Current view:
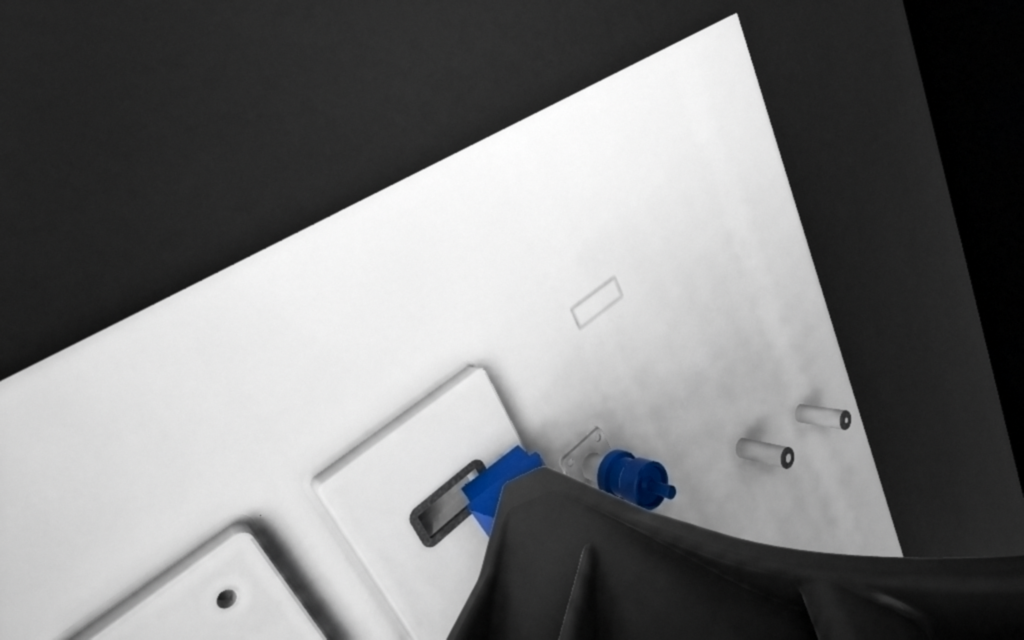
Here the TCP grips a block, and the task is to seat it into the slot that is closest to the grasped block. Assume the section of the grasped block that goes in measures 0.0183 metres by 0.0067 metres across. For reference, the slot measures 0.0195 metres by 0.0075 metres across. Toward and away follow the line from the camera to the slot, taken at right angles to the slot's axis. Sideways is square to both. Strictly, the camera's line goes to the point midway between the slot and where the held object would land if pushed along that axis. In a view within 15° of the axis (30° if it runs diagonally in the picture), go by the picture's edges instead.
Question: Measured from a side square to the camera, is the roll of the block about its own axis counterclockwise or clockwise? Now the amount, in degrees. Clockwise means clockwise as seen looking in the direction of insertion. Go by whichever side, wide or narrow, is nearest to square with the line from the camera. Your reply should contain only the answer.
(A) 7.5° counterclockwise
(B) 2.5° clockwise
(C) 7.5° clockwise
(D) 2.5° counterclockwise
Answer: C
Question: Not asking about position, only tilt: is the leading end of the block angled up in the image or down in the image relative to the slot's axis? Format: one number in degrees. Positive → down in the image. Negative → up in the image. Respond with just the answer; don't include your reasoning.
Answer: -13.1
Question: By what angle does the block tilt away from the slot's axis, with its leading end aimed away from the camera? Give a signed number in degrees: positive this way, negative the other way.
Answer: 3.4
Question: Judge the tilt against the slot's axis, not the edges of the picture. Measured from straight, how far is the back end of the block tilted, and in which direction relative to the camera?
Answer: 3.4°, toward the camera
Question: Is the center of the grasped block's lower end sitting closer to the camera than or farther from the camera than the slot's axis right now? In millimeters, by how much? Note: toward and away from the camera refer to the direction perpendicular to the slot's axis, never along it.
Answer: Farther, 6 mm
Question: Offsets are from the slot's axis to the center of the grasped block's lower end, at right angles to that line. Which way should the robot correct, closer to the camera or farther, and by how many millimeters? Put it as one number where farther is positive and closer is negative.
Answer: -6 mm
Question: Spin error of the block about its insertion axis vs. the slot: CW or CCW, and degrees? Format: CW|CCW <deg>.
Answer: CCW 5.1
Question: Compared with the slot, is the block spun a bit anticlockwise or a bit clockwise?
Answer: anticlockwise
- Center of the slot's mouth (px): (454, 502)
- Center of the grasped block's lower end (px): (495, 475)
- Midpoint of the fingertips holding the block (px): (539, 489)
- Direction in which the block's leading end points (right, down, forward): [-0.40, -0.19, 0.90]
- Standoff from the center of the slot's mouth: 3 mm
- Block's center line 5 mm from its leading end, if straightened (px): (506, 480)
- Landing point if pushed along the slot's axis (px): (489, 473)
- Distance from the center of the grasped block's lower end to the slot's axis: 12 mm
